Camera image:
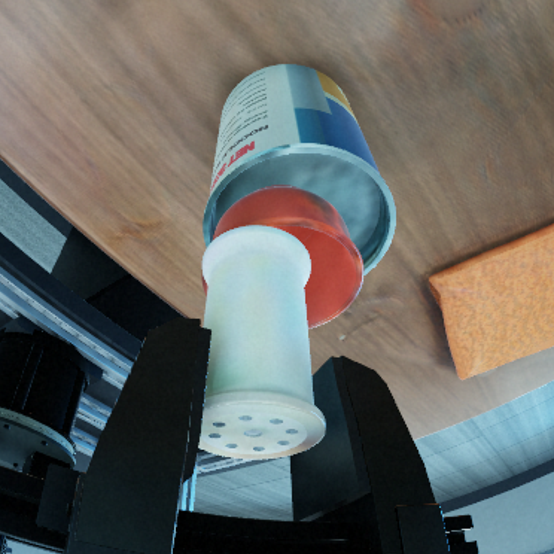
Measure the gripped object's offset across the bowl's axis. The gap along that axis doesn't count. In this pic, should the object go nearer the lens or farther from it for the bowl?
Farther

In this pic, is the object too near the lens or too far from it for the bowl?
Too near

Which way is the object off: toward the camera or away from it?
Toward the camera, 9 mm.

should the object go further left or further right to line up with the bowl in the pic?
further right
